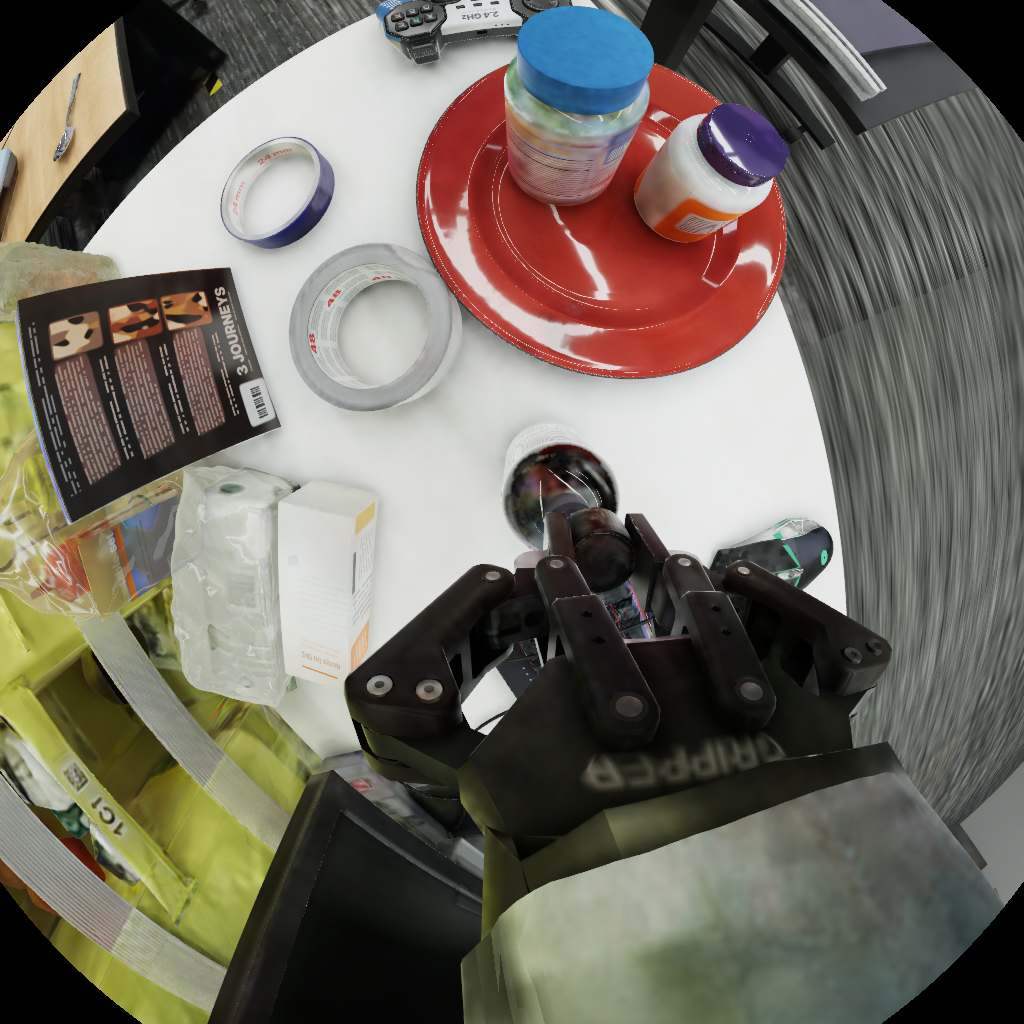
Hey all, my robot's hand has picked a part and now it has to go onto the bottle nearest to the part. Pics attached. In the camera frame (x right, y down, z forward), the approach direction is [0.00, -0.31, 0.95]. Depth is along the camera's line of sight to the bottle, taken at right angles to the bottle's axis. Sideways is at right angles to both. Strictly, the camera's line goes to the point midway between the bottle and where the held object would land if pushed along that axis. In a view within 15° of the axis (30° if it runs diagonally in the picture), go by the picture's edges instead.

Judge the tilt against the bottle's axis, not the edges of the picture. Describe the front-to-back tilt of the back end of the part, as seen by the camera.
Leaning away from the camera

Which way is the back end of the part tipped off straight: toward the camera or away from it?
The back end is tipped away from the camera.

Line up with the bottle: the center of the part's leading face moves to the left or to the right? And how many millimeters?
5.9 mm left

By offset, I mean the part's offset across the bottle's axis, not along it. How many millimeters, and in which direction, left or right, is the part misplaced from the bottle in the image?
5.9 mm, right

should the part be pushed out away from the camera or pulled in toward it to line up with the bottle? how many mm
pulled in toward the camera, 3.7 mm
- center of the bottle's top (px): (572, 528)
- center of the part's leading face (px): (591, 537)
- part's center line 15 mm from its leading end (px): (598, 557)
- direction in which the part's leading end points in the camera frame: [-0.01, -0.41, 0.91]
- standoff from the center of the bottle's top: 8.3 mm
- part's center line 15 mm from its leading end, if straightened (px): (598, 553)
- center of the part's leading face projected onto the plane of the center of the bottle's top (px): (588, 530)
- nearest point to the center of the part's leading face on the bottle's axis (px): (574, 535)
